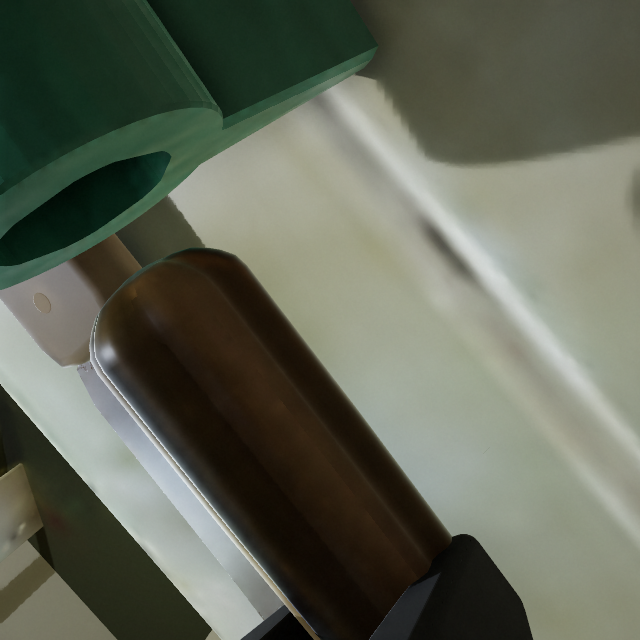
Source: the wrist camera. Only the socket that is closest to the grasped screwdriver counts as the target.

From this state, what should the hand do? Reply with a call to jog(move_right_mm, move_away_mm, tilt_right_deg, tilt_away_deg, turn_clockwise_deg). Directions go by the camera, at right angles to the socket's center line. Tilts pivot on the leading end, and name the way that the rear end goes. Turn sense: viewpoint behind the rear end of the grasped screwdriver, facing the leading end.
jog(-0.1, 4.5, -4, -4, 0)
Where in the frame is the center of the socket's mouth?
(87, 210)
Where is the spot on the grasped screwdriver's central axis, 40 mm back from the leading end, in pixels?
(332, 509)
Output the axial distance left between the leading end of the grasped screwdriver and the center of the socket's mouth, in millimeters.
10.5 mm
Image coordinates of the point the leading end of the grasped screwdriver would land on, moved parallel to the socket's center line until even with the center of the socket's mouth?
(82, 201)
